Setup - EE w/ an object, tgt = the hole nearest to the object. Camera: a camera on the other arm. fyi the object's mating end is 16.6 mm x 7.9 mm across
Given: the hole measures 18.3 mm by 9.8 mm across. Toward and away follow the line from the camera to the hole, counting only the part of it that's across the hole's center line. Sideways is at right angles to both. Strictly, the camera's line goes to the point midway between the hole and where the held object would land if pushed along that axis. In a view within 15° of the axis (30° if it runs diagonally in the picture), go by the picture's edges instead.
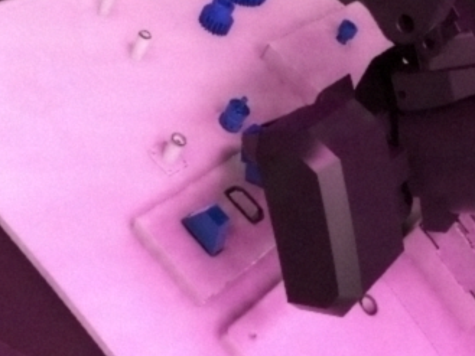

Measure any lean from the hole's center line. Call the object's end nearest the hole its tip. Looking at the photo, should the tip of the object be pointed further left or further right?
It should be pointed further left.
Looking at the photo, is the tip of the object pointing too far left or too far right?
It's pointing too far right.
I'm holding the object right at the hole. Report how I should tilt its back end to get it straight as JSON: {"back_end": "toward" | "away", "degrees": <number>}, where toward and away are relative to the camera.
{"back_end": "toward", "degrees": 5}
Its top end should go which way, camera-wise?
Toward the camera.
